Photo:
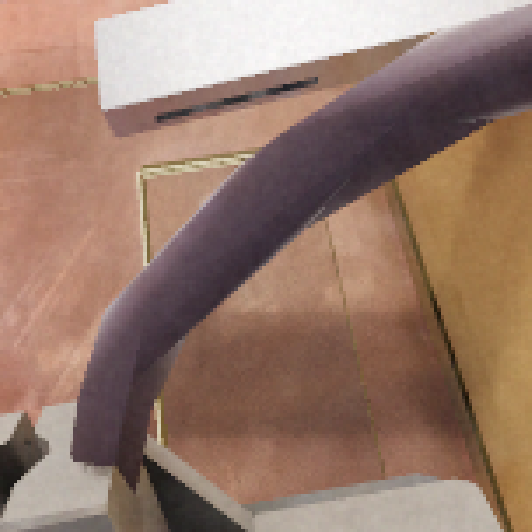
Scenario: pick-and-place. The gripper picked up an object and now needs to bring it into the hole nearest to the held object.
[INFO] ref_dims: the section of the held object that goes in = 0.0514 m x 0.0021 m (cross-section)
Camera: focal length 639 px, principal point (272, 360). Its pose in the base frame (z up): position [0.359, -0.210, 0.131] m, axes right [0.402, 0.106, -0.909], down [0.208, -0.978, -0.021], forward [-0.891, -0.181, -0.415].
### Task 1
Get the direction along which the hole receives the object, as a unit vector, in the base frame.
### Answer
[-0.61, 0.79, 0.00]
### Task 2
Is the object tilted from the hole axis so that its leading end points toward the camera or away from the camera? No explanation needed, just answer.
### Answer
Toward
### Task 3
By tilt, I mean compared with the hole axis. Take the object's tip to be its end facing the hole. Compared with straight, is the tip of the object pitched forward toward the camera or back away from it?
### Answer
The tip is pitched forward toward the camera.
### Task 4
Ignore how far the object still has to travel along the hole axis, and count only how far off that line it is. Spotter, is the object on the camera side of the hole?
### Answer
Yes
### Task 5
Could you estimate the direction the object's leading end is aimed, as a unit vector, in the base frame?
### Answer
[-0.58, 0.81, 0.00]
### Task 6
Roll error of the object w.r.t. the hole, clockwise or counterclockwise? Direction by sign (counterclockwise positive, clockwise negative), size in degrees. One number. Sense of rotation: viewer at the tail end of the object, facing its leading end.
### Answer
-4
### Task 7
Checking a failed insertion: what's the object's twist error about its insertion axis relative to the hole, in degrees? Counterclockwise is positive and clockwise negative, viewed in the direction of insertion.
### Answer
-4°
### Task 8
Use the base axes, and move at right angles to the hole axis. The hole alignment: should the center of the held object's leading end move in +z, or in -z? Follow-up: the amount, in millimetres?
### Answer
-z, 6.8 mm
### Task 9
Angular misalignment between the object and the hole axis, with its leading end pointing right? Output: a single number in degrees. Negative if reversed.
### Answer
1
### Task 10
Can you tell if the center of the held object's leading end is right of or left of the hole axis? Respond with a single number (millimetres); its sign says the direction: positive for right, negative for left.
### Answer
-6.5
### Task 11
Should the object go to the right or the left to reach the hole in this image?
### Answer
The right
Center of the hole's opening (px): (236, 99)
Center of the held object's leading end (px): (224, 153)
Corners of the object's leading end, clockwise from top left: (139, 165), (307, 137), (308, 141), (141, 170)
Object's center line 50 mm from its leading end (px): (247, 303)
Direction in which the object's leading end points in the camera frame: [-0.15, -0.92, 0.37]
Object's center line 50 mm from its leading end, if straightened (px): (248, 300)
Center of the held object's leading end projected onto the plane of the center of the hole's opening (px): (214, 97)
